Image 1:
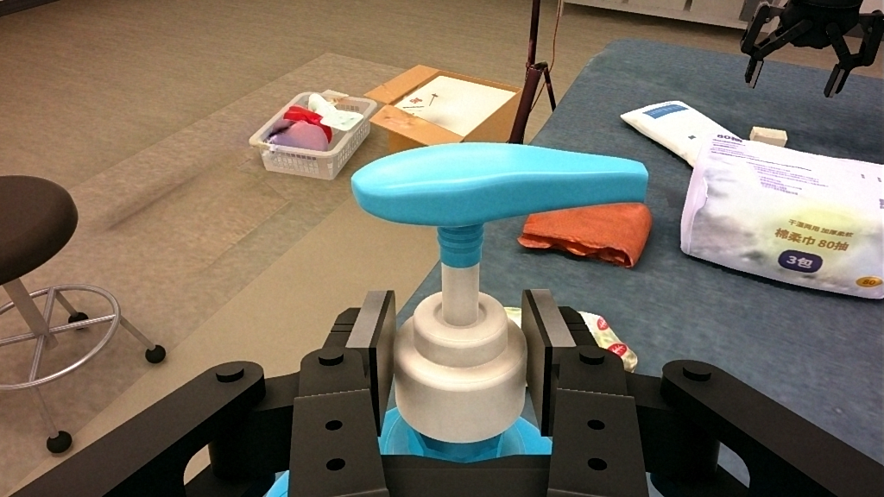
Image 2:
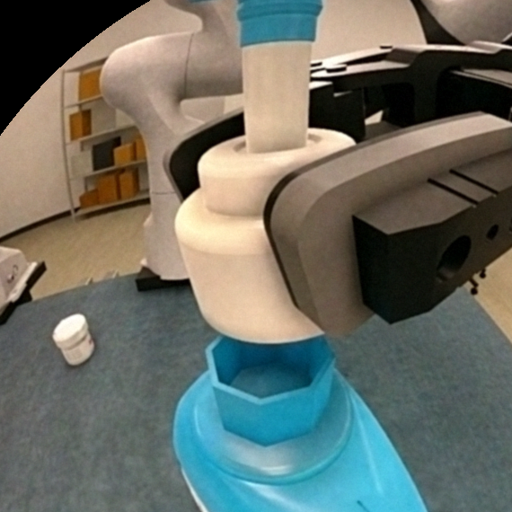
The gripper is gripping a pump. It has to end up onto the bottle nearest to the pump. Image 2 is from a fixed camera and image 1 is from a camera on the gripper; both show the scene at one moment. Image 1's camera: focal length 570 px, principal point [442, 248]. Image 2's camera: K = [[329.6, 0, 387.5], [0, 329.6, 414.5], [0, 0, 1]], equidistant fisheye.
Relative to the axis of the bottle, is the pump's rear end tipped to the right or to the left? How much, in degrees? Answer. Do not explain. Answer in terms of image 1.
left, 2°

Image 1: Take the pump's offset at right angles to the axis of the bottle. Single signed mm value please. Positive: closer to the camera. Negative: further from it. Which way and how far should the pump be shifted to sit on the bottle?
-4

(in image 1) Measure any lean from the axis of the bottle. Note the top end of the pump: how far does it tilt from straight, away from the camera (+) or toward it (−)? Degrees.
10°

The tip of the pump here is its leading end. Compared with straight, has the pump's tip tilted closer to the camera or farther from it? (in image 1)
Closer to the camera.

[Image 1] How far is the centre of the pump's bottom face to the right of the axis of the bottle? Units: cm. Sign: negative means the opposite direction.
0.0

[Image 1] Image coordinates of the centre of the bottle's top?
[457, 417]

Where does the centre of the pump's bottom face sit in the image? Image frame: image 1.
[459, 392]

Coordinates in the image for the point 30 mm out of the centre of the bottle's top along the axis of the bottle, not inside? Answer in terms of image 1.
[460, 351]

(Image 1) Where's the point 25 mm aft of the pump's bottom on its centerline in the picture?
[460, 319]

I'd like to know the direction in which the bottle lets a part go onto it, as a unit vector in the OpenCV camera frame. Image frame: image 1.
[-0.01, 0.78, 0.63]

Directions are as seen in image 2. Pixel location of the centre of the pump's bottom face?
[286, 276]

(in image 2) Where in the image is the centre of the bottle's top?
[269, 352]

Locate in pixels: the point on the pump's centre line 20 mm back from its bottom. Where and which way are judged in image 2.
[278, 181]

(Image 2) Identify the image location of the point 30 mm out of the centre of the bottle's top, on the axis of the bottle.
[270, 223]

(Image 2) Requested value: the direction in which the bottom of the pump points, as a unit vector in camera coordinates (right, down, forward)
[-0.13, 0.49, 0.86]

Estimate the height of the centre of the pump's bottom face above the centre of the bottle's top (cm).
1.8 cm

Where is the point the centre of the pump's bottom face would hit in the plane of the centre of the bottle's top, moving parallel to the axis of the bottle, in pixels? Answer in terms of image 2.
[284, 344]

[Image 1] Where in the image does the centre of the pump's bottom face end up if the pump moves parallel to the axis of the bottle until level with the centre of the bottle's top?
[458, 429]

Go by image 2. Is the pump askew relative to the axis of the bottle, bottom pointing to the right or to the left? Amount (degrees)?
right, 8°

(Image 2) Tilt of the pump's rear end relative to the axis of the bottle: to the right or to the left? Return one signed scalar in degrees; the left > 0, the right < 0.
8
